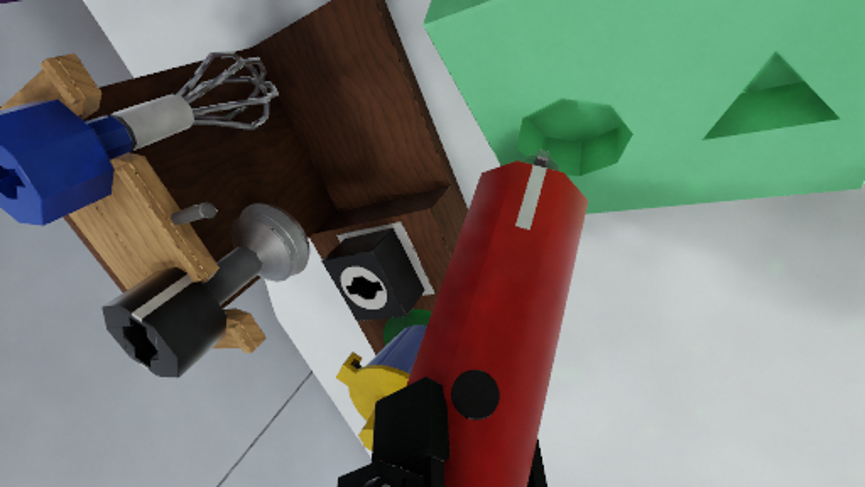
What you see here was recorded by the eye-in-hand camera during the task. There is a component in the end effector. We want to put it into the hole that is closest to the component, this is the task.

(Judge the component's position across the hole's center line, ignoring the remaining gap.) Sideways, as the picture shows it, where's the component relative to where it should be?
Too far left
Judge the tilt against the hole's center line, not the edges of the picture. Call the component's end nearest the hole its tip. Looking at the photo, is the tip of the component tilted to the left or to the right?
To the right.
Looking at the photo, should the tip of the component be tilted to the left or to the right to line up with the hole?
To the left.
